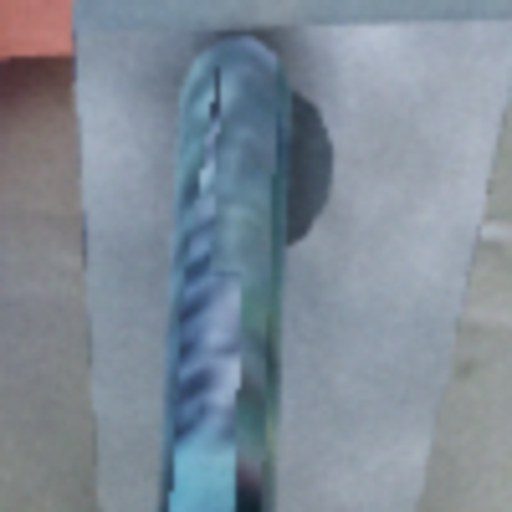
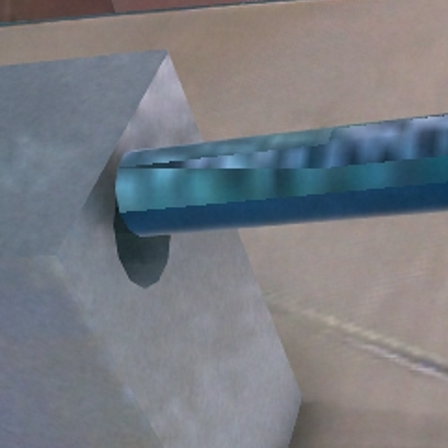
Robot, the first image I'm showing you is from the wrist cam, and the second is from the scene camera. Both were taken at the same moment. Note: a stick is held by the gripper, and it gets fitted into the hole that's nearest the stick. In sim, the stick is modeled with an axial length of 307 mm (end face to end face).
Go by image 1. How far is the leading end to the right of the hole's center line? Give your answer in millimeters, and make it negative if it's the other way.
-2.4
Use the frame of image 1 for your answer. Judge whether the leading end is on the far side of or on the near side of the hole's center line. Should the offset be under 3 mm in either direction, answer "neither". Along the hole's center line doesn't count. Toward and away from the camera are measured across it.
Near side
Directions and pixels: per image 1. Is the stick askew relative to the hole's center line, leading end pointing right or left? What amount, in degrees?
Left, 0.6°
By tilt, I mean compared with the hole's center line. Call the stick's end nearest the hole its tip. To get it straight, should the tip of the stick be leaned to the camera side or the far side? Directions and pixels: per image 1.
Lean it 2.4° to the camera side.
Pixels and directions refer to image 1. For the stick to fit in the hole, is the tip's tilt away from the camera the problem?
Yes
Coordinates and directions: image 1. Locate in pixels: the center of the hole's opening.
(255, 176)
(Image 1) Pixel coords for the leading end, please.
(234, 109)
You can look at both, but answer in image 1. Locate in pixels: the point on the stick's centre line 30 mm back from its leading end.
(221, 377)
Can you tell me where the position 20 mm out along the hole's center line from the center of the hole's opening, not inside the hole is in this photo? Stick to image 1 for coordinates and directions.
(245, 352)
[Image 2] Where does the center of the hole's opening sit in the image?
(143, 228)
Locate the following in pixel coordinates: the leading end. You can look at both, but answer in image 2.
(137, 193)
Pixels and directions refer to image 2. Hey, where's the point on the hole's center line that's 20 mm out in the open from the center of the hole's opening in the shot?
(293, 221)
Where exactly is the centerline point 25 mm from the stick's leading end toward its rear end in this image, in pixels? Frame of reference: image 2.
(337, 173)
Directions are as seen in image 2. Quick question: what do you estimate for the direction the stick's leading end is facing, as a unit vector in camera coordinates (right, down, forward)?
[-0.94, 0.06, 0.33]
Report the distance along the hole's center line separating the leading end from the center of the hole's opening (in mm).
3.0 mm
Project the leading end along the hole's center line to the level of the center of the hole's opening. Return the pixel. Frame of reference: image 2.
(115, 194)
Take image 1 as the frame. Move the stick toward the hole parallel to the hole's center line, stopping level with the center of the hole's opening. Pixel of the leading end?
(235, 81)
